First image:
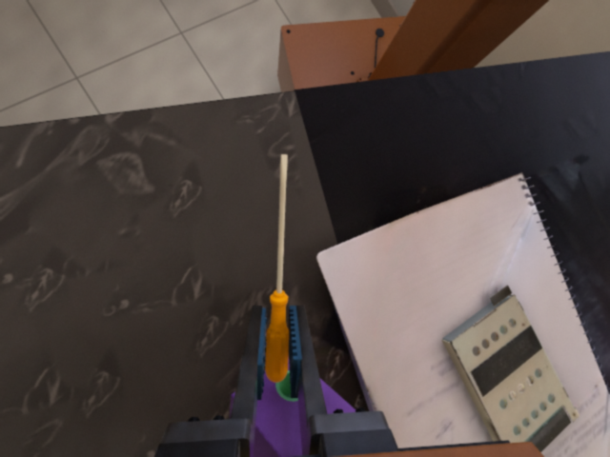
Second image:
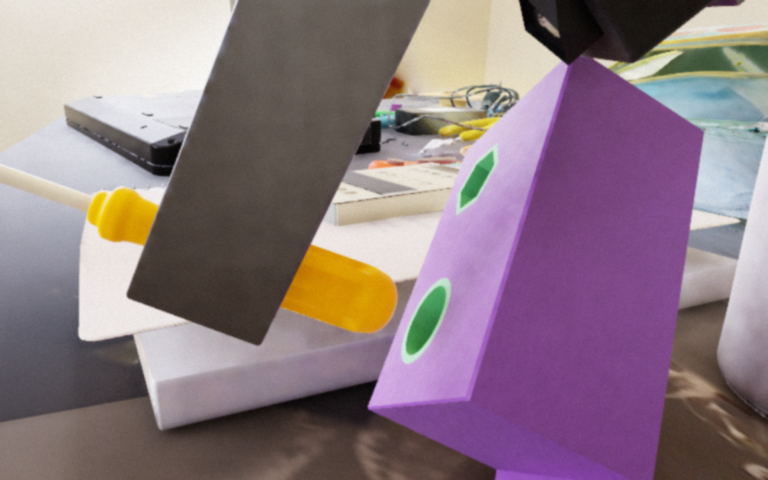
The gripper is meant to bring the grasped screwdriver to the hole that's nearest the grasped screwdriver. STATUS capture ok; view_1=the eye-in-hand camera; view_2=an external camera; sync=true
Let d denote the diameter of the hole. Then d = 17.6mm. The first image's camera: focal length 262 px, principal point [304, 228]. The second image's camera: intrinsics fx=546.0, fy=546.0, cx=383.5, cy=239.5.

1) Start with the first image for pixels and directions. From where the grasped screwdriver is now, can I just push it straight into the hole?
Not yet. Tilt the grasped screwdriver's tail end 6 degrees to the right and 6 degrees nearer to the camera, pivoting on its leading end. Shift the grasped screwdriver 11 mm to the right and 6 mm further from the camera. Then guide it straight in.
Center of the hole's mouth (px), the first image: [292, 385]
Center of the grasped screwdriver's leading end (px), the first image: [276, 377]
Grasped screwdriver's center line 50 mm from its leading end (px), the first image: [278, 306]
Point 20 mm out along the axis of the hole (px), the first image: [296, 362]
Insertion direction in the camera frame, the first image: [-0.15, 0.92, 0.37]
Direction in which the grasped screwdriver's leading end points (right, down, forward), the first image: [-0.06, 0.96, 0.27]
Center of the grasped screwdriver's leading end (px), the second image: [390, 308]
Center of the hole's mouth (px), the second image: [425, 319]
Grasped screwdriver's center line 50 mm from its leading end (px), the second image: [144, 223]
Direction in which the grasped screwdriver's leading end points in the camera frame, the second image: [0.91, 0.34, 0.22]
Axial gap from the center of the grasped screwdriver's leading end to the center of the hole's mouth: 12 mm
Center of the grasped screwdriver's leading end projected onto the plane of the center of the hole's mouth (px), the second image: [438, 332]
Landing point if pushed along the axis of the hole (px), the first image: [274, 389]
